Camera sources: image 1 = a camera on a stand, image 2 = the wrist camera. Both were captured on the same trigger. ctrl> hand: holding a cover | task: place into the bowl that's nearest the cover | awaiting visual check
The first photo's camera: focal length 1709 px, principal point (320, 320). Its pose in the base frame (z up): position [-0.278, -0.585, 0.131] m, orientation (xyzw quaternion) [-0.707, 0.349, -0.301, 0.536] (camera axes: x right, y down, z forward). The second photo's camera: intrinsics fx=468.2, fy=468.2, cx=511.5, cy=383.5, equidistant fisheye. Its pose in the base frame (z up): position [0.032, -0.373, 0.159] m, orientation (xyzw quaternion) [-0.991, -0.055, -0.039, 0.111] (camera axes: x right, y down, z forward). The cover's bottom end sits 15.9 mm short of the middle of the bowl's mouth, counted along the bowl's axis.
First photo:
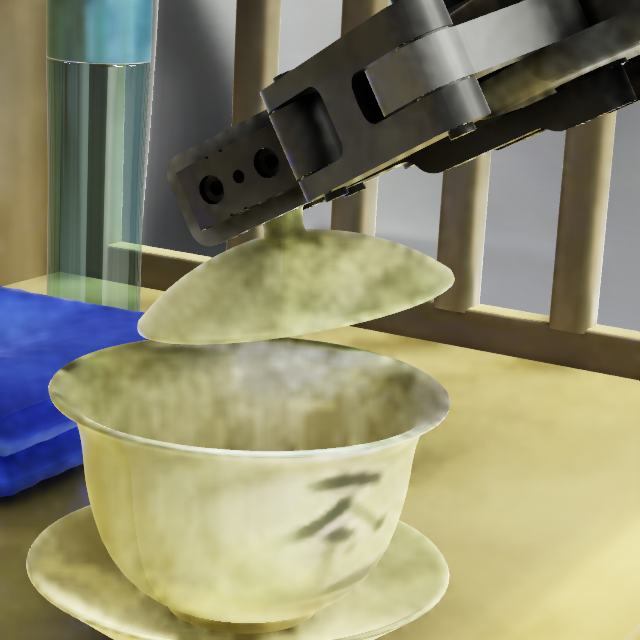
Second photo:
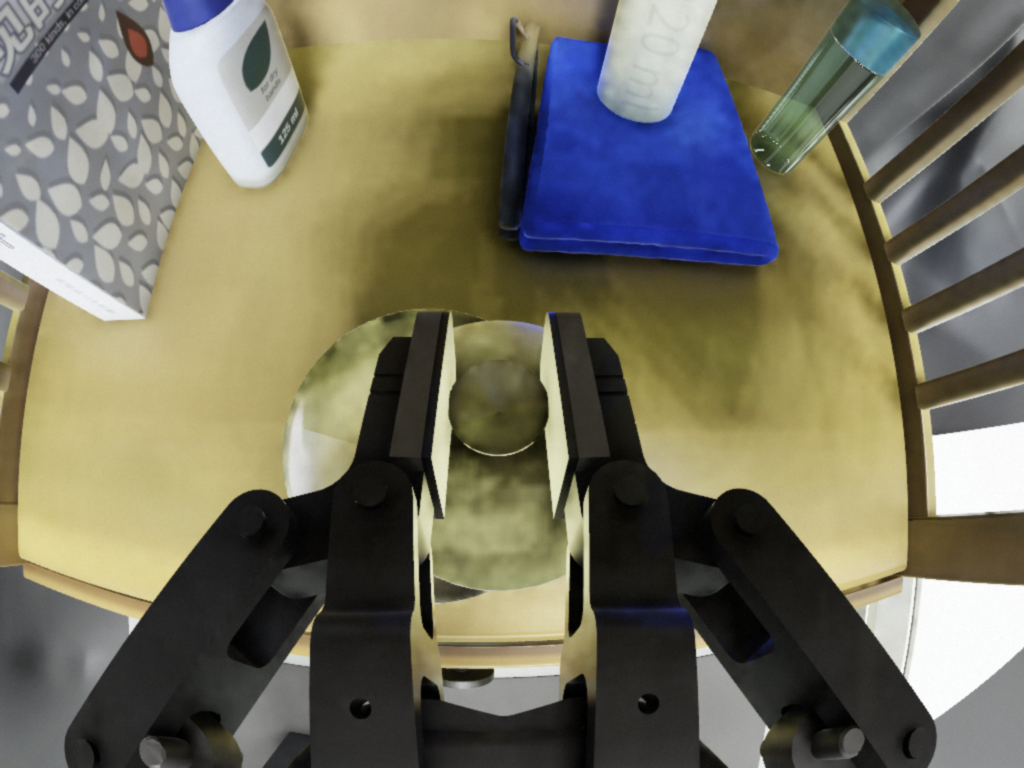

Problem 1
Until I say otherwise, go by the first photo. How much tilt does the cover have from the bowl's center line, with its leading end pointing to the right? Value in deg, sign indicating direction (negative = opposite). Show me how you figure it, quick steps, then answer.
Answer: Leading end at (296, 302)
20 mm back along its center line: (282, 219)
If it were straight, that would be at (300, 218)
The difference has a component of 17.9 px to the left
At about 4.34 px/mm, that's 17.9 / 4.34 = 4.1 mm
Its back end leans asin(4.1 / 20) = 12° that way, so its leading end points to the right
=> 12

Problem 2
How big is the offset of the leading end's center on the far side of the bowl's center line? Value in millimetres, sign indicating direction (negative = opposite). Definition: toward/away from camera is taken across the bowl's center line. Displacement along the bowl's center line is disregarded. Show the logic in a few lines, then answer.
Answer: Leading end at (296, 302), bowl at (249, 389)
Gap along the axis ≈ 15.9 mm
Pushed straight in, it lands at (292, 368)
Its miss has a component of 23.3 px further from the camera
Scale that way ≈ 1.21 px/mm
Offset = 23.3 / 1.21 = 19.3 mm
=> 19.3

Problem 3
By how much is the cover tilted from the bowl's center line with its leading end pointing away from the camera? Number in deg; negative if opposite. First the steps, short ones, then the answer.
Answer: Leading end at (296, 302)
20 mm back along its center line: (282, 219)
If it were straight, that would be at (300, 218)
The difference has a component of 0.7 px further from the camera
At about 0.81 px/mm, that's 0.7 / 0.81 = 0.9 mm
Its back end leans asin(0.9 / 20) = 3° that way, so its leading end points nearer to the camera
=> -3

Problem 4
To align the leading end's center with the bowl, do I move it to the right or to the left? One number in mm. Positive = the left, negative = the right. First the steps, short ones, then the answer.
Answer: Leading end at (296, 302), bowl at (249, 389)
Gap along the axis ≈ 15.9 mm
Pushed straight in, it lands at (292, 368)
Its miss has a component of 42.6 px to the right
Scale that way ≈ 4.35 px/mm
Offset = 42.6 / 4.35 = 9.8 mm
=> 9.8
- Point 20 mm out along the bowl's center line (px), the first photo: (252, 303)
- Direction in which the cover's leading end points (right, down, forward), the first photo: [0.16, 0.97, 0.20]
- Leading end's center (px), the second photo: (499, 445)
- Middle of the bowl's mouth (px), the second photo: (422, 453)
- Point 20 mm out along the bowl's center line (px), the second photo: (414, 447)
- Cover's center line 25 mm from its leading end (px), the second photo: (498, 411)
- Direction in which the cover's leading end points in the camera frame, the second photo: [-0.02, 0.41, 0.91]
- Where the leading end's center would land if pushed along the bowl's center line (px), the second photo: (495, 450)
